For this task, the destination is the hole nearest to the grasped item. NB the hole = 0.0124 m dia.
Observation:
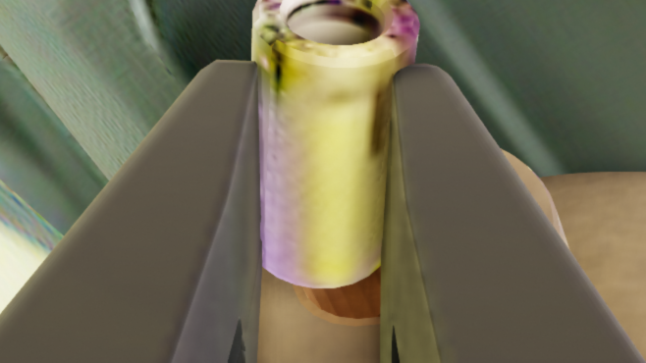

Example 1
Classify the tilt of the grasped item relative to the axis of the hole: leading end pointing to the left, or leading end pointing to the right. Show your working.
Leading end at [318, 238]
10 mm back along its center line: [327, 127]
If it were straight, that would be at [263, 130]
The difference has a component of 58.8 px to the right
At about 15.62 px/mm, that's 58.8 / 15.62 = 3.8 mm
Its rear end leans asin(3.8 / 10) = 22° that way, so its leading end points to the left
So: left
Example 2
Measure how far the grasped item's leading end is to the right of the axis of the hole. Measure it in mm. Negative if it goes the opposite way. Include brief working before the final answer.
Leading end at [318, 238], hole at [381, 250]
Gap along the axis ≈ 4.0 mm
Pushed straight in, it lands at [337, 277]
Its miss has a component of 50.9 px to the left
Scale that way ≈ 14.02 px/mm
Offset = 50.9 / 14.02 = 3.6 mm
So: -3.6
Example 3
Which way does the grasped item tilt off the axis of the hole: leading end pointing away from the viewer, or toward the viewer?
away
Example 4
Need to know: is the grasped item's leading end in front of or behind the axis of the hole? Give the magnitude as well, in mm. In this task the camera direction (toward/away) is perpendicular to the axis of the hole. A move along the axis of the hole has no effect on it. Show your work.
Leading end at [318, 238], hole at [381, 250]
Gap along the axis ≈ 4.0 mm
Pushed straight in, it lands at [337, 277]
Its miss has a component of 5.1 px toward the viewer
Scale that way ≈ 9.5 px/mm
Offset = 5.1 / 9.5 = 0.5 mm
So: 0.5 mm in front
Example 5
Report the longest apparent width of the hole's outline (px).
175
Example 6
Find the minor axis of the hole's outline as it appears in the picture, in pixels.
118
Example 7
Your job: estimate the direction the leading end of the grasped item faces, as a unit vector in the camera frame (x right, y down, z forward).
[-0.03, 0.79, 0.61]
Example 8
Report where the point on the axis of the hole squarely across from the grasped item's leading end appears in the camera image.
[362, 211]
